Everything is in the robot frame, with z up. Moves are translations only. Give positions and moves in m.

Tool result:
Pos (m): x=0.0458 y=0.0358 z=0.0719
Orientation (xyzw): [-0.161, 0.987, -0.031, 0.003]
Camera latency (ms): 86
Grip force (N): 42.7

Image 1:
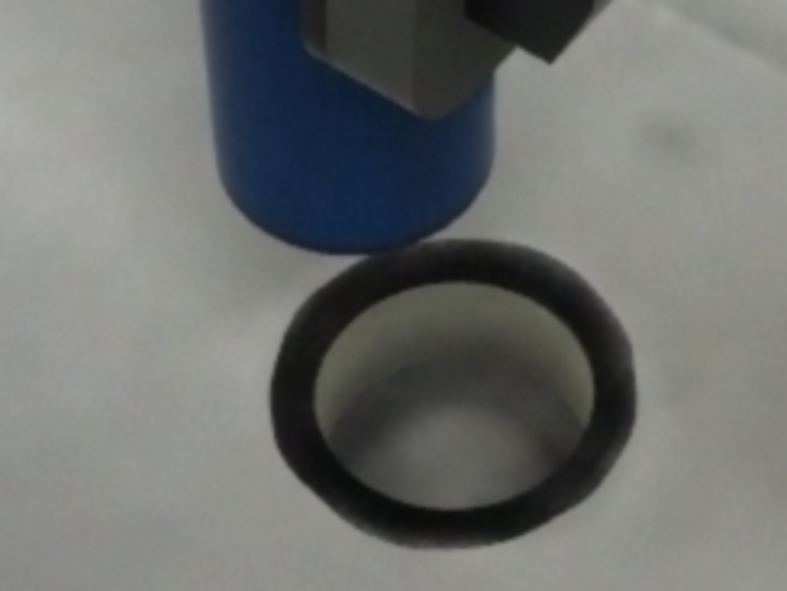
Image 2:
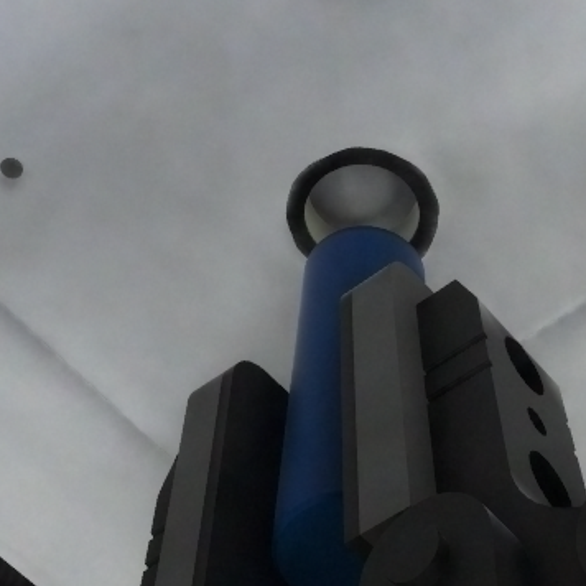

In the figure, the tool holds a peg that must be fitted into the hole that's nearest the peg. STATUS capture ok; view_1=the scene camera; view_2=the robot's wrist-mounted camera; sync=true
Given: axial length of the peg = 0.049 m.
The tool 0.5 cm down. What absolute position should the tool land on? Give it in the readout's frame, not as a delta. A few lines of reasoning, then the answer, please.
Now at x=0.0458 y=0.0358 z=0.0719
Move by x=0.0000 y=0.0000 z=-0.0050
x: 0.0458 + 0.0000 = 0.0458
y: 0.0358 + 0.0000 = 0.0358
z: 0.0719 - 0.0050 = 0.0669
=> x=0.0458 y=0.0358 z=0.0669
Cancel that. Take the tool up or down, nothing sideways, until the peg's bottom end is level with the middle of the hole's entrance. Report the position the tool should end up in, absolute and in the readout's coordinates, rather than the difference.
x=0.0458 y=0.0358 z=0.0470
